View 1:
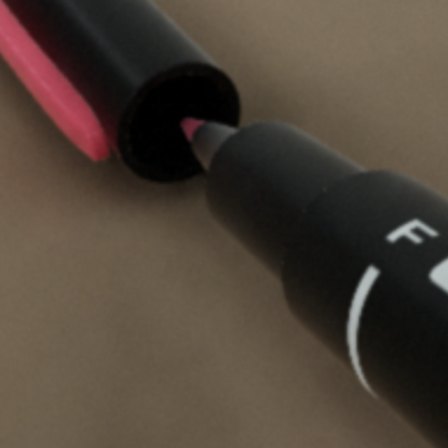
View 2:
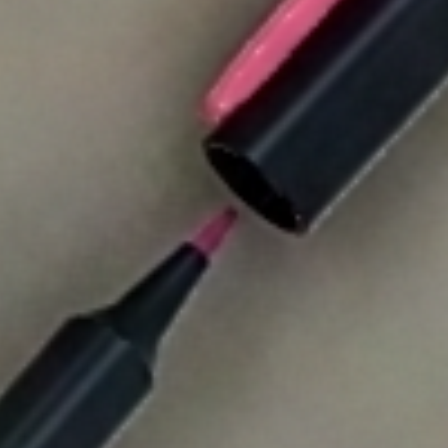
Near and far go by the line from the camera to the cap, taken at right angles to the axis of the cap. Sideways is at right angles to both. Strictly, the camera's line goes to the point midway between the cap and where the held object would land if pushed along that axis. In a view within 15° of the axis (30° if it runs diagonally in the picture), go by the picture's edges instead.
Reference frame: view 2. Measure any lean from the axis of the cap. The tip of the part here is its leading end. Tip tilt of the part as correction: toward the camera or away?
As correction, the tip should be tilted 14° toward the camera.
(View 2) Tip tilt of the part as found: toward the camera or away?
As found, the tip is tilted 14° away from the camera.
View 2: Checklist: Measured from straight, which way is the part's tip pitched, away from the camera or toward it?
The tip is pitched 14° away from the camera.
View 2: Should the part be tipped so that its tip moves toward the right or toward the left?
Its tip should move toward the right.
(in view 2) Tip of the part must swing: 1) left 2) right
2
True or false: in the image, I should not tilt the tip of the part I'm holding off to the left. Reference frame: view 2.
True
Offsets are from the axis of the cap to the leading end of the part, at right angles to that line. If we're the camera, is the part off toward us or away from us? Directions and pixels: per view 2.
toward us
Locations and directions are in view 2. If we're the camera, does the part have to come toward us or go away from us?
away from us
